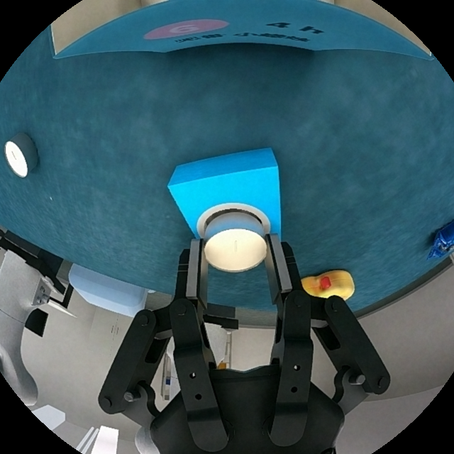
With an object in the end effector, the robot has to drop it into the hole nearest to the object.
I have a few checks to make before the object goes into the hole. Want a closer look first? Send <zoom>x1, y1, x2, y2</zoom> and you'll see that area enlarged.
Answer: <zoom>180, 180, 300, 300</zoom>
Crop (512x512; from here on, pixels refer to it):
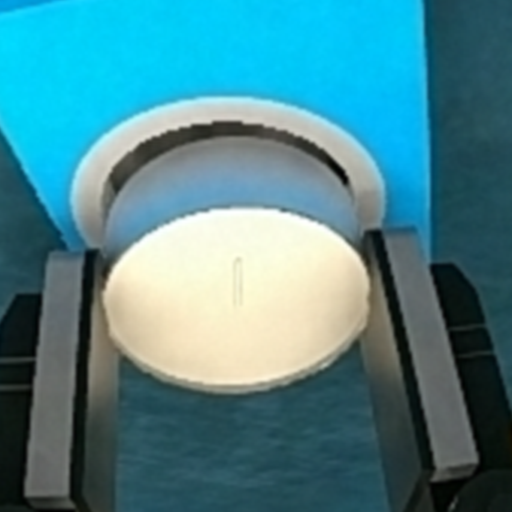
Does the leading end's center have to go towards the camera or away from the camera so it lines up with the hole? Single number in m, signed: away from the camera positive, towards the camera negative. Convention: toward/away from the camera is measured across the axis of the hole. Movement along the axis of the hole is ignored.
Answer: 0.000
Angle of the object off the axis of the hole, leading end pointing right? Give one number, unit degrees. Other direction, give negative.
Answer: -3
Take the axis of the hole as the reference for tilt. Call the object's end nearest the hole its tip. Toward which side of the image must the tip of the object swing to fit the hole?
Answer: Right
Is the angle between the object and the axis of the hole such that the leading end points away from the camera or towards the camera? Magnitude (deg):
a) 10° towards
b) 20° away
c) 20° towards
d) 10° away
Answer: d
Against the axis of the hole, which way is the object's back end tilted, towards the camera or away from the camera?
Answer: towards
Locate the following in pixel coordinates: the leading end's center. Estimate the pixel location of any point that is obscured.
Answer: x=231, y=237
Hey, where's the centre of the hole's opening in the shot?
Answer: x=228, y=215
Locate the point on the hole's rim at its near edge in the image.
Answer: x=228, y=122
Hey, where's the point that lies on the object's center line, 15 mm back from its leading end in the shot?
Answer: x=237, y=310
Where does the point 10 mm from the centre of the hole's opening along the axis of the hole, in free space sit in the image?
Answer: x=227, y=267
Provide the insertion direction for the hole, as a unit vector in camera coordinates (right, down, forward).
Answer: [0.03, -0.76, 0.65]
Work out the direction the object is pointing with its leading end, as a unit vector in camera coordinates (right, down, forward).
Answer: [-0.02, -0.63, 0.77]
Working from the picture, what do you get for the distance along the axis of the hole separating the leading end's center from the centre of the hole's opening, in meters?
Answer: 0.004 m
